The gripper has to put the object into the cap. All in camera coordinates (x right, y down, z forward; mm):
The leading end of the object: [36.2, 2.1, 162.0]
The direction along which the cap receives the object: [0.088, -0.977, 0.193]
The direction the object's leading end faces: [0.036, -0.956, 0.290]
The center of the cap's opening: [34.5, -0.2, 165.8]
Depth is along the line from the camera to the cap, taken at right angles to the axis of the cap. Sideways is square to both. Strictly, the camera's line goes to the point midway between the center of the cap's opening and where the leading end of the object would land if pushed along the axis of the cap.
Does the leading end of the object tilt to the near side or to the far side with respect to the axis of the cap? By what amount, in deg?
far side, 5.0 degrees
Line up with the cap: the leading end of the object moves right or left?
left
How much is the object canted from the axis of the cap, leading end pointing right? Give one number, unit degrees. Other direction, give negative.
-4.0
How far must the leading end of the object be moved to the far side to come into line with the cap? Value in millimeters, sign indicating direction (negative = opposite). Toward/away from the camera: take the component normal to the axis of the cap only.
2.8
